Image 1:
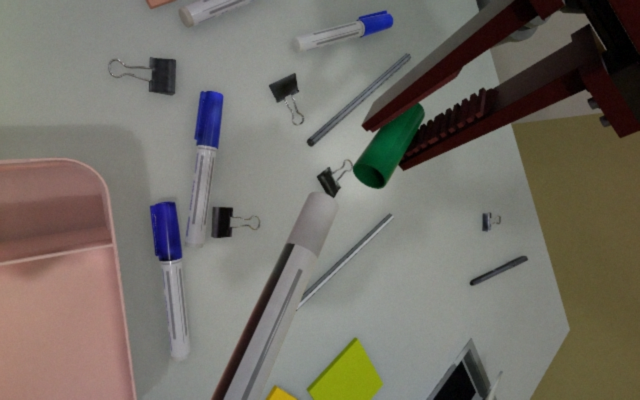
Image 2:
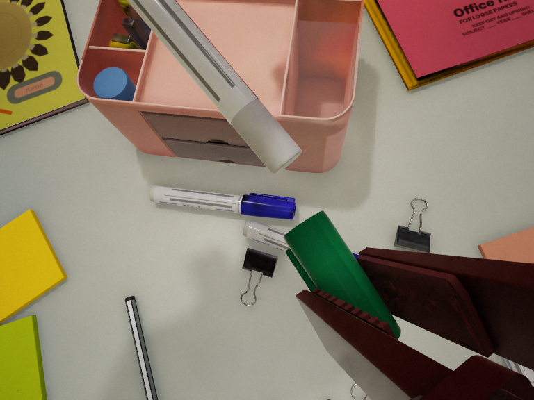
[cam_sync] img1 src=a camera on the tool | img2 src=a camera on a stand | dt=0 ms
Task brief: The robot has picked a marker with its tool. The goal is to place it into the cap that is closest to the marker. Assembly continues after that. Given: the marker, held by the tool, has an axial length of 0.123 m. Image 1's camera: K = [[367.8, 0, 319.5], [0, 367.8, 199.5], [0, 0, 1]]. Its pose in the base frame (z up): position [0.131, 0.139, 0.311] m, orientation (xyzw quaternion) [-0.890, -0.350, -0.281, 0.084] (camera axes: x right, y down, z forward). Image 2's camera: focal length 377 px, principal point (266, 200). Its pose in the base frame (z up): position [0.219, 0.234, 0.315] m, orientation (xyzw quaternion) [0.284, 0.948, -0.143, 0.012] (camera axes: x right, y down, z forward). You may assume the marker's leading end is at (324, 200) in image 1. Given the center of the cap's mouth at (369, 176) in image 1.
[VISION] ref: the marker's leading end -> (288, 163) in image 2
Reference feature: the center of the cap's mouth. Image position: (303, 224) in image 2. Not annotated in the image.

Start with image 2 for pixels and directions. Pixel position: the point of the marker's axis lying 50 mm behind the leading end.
(199, 58)

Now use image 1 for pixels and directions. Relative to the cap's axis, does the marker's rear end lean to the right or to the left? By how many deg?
Right, 9°

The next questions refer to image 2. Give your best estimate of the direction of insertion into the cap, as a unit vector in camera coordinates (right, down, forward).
[0.54, 0.82, -0.18]

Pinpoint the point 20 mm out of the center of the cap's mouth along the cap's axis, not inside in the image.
(270, 174)

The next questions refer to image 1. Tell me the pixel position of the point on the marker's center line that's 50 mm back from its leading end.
(270, 319)

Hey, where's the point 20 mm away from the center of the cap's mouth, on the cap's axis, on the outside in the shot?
(346, 211)

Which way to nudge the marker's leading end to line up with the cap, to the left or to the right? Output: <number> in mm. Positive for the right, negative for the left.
10

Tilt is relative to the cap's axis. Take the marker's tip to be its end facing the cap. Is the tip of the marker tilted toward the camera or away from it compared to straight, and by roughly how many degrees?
Away from the camera, 2°

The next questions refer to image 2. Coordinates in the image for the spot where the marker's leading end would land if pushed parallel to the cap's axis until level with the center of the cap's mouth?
(322, 213)

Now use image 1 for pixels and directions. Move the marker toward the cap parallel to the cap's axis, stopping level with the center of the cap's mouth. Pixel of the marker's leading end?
(349, 163)

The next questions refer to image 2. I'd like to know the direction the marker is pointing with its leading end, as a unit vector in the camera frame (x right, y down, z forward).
[0.64, 0.77, -0.05]
